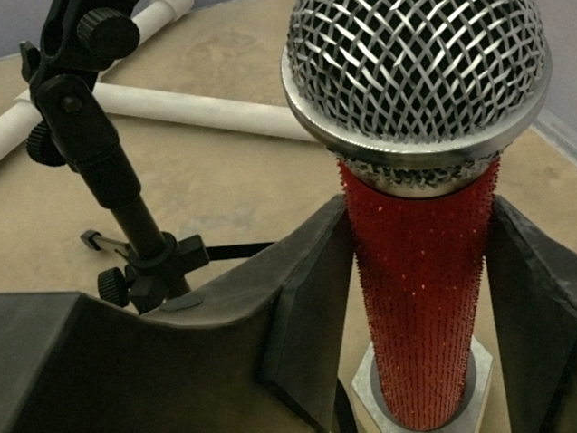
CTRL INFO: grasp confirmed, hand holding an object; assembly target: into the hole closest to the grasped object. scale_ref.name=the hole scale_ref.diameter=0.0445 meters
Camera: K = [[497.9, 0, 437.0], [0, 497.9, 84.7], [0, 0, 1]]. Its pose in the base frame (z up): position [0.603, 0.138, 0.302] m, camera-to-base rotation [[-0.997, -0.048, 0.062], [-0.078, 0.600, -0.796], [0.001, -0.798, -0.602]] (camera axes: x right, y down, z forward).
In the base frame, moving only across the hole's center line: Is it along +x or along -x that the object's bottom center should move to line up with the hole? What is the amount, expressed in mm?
0.5 mm +x
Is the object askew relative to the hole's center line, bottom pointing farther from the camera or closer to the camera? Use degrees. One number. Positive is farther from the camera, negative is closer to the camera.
6
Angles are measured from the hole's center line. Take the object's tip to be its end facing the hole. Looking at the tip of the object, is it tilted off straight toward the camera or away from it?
Away
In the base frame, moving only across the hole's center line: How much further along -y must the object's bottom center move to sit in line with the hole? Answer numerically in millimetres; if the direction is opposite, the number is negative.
7.6
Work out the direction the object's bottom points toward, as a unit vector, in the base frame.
[0.02, -0.11, -0.99]
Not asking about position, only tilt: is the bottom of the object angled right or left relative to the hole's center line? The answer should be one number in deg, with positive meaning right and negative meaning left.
0
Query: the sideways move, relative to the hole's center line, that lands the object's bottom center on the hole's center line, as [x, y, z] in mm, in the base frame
[0.5, -7.6, 0.0]
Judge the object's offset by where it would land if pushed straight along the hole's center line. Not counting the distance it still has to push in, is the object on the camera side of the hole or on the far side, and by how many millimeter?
On the camera side, 7.6 mm.
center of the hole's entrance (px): [423, 370]
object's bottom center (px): [422, 384]
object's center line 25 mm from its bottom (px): [422, 366]
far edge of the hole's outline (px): [421, 326]
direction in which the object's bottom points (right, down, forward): [-0.02, 0.73, 0.69]
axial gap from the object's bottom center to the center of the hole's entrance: 3.3 mm
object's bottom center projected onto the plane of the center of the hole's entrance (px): [422, 387]
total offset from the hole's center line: 7.6 mm
